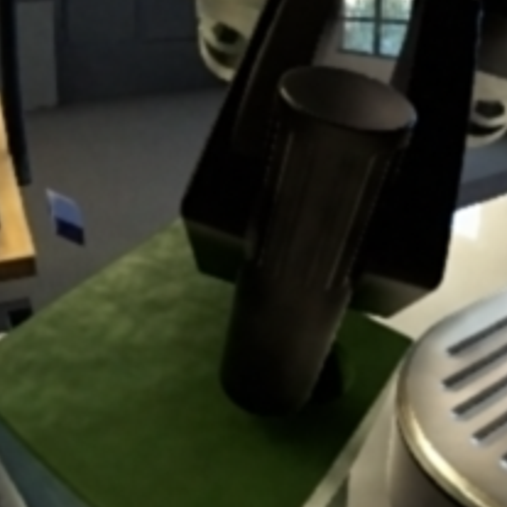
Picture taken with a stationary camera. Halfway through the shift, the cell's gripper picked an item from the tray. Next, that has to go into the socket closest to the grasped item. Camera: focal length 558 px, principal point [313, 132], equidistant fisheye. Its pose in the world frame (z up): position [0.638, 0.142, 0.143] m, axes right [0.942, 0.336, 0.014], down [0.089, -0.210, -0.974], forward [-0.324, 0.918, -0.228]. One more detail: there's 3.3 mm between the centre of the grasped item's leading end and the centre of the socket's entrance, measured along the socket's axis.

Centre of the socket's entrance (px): [307, 365]
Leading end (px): [265, 378]
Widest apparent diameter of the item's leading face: 95 px
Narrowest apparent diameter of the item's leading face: 74 px
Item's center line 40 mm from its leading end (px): [343, 115]
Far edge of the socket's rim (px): [315, 331]
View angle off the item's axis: 36°
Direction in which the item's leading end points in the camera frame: [-0.22, 0.85, 0.48]
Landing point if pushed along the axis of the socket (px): [263, 391]
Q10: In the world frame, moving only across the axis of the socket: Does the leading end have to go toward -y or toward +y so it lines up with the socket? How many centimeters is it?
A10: +y, 0.7 cm
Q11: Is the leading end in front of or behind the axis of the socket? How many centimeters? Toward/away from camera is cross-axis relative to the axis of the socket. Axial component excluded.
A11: In front, 0.6 cm
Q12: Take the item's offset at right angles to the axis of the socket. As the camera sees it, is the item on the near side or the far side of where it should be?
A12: the near side
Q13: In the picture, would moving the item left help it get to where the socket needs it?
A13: No
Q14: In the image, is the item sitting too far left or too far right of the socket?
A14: Left
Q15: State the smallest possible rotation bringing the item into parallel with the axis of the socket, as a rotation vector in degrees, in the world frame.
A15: [1, -3, -1]
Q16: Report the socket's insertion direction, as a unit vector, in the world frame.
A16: [-0.24, 0.20, -0.95]
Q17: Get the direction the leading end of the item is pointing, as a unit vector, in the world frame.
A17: [-0.29, 0.18, -0.94]
